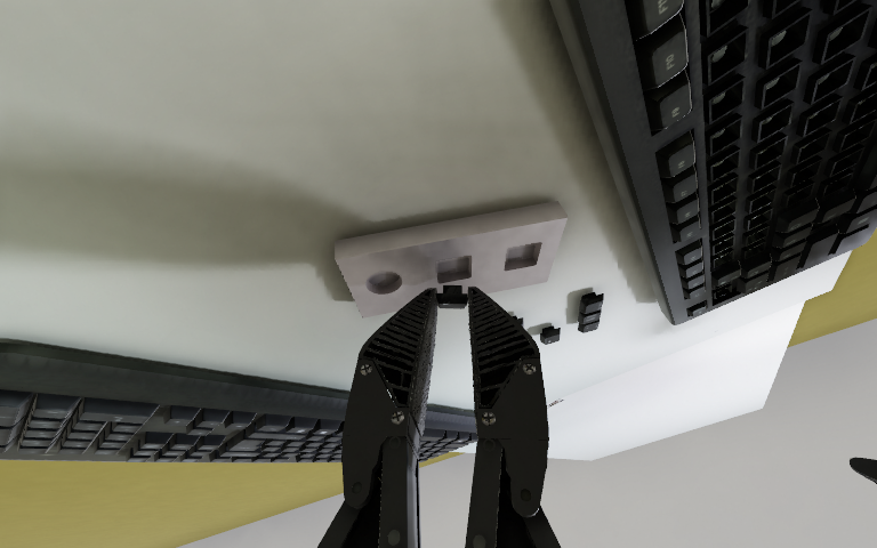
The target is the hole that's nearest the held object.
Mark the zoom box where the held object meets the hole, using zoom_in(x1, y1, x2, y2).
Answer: zoom_in(380, 230, 500, 350)
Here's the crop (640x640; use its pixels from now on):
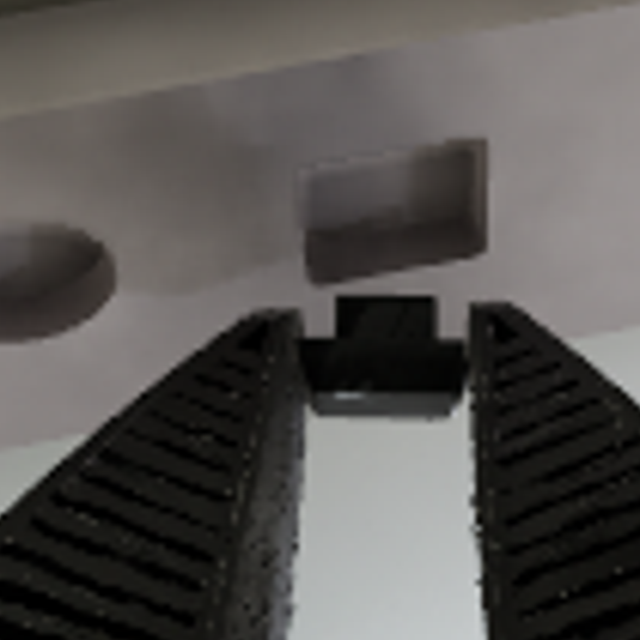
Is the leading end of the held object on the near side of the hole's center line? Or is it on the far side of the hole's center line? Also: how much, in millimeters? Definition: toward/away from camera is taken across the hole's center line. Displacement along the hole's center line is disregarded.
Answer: 1.5 mm to the far side
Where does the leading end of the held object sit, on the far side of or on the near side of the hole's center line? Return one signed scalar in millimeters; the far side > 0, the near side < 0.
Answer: 1.5
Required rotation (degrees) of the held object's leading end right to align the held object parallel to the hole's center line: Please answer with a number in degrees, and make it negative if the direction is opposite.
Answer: -16
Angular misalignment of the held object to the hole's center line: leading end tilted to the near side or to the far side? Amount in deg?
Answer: 20° to the near side
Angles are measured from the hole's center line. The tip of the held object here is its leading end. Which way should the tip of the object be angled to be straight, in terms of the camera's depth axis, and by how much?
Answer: Away from the camera, 20°
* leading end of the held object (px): x=385, y=308
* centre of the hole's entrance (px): x=395, y=214
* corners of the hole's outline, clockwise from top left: x=294, y=170, x=489, y=134, x=486, y=255, x=308, y=289
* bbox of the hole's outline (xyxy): [294, 134, 489, 289]
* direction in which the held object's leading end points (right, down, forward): [0.02, -0.95, 0.30]
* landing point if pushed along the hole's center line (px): x=364, y=232
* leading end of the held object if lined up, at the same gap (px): x=417, y=290
